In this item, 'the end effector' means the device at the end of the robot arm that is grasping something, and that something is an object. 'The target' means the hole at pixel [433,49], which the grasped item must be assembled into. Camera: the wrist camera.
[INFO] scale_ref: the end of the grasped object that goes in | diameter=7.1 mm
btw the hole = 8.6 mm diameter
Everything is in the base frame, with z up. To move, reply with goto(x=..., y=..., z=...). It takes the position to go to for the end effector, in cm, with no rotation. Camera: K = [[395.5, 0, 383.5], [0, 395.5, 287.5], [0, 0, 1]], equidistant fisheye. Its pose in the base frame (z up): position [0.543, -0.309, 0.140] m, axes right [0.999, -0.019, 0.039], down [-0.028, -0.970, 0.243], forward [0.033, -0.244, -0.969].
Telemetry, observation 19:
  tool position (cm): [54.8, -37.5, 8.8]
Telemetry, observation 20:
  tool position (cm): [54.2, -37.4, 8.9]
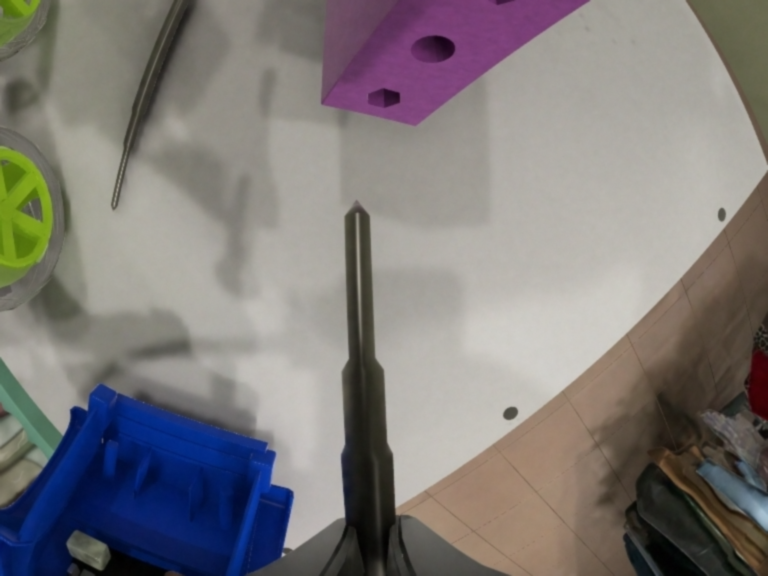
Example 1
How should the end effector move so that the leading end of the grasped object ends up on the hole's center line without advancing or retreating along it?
goto(x=55.7, y=-37.2, z=9.4)
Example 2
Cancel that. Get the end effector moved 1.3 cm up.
goto(x=54.2, y=-37.4, z=10.2)
